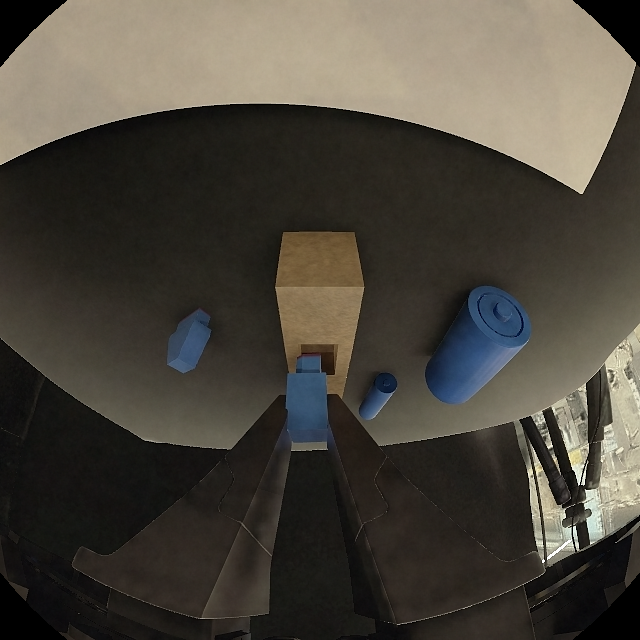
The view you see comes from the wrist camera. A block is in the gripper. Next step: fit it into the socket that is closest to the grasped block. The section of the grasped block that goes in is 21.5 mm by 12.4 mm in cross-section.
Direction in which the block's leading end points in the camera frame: [-0.01, -0.81, 0.58]
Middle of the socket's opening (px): x=317, y=361
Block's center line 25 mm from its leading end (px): x=308, y=431
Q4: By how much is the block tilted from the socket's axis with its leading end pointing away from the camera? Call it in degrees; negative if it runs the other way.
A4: -3
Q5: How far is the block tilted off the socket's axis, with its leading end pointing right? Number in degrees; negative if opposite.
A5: 0
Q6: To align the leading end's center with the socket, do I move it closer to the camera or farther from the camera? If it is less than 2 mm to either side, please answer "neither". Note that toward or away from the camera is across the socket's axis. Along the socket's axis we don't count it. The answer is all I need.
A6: neither
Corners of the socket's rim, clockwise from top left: x=297, y=344, x=338, y=344, x=334, y=375, x=300, y=375
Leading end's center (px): x=309, y=364
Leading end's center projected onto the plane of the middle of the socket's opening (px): x=309, y=360
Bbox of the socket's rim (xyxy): [297, 344, 338, 375]
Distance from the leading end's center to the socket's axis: 3.1 mm
